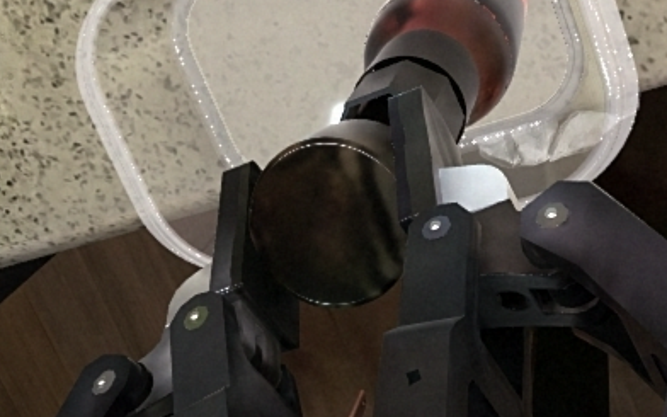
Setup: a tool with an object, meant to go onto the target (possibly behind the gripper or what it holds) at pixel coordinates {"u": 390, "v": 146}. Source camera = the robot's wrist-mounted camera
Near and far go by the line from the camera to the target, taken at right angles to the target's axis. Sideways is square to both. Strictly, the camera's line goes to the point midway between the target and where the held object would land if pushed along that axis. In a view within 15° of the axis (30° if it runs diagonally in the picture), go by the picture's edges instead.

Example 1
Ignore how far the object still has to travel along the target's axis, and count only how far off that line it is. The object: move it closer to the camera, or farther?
Closer
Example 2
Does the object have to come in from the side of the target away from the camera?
Yes
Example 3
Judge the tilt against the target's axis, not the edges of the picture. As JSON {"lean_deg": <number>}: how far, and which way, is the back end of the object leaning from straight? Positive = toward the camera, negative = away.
{"lean_deg": 11.2}
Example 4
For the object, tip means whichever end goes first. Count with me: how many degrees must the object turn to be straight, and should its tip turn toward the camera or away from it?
11.2 degrees, toward the camera.
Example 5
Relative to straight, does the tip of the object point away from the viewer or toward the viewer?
away
